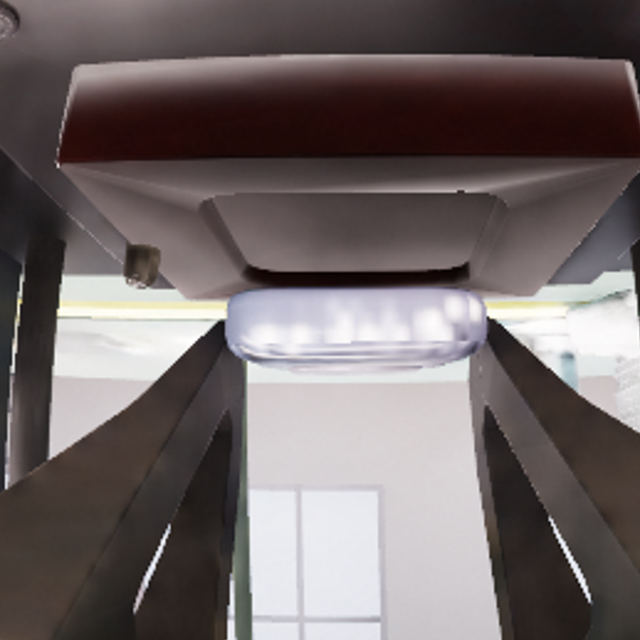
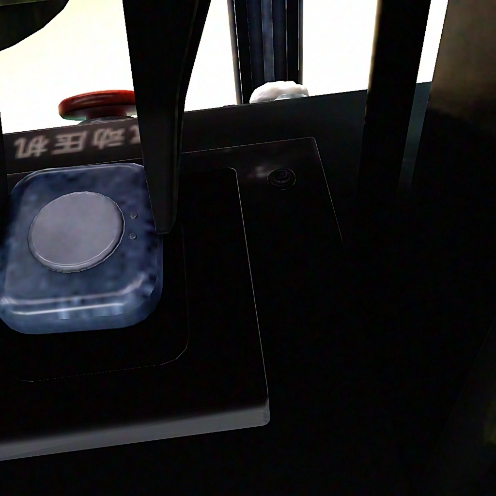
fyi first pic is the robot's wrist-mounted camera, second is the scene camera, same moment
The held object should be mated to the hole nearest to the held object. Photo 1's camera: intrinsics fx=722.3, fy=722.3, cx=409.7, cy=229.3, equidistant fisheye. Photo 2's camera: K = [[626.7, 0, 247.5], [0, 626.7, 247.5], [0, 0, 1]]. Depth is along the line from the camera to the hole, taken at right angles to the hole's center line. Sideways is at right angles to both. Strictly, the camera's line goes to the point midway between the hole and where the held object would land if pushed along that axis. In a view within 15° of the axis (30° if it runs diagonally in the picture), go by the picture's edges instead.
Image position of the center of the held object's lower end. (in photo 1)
(353, 304)
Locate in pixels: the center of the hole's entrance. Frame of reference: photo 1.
(355, 249)
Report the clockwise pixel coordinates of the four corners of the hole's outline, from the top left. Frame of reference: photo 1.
(185, 194), (519, 191), (472, 285), (245, 287)
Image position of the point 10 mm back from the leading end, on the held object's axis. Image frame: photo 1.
(354, 364)
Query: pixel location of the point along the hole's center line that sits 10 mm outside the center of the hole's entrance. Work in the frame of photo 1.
(355, 305)
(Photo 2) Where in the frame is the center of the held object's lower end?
(87, 253)
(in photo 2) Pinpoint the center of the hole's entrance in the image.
(98, 284)
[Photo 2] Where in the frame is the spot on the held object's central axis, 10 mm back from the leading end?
(76, 231)
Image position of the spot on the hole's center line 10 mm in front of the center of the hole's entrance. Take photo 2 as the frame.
(88, 261)
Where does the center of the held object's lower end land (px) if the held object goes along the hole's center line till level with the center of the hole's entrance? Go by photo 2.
(97, 277)
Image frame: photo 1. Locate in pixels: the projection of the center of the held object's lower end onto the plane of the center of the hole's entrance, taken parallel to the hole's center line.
(353, 244)
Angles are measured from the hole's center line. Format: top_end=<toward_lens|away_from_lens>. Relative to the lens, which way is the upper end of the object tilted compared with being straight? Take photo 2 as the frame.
top_end=toward_lens
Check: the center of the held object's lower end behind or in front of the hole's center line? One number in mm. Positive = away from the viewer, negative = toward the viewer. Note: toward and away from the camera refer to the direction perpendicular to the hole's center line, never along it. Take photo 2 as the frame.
2.3
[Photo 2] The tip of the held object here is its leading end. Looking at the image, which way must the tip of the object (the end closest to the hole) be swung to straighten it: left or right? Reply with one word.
left
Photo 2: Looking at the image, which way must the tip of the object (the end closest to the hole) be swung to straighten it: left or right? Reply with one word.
left
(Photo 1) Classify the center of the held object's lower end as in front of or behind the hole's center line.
In front
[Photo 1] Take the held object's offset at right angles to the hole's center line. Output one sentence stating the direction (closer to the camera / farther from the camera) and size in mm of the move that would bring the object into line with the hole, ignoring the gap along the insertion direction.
Move it 2.3 mm farther from the camera.
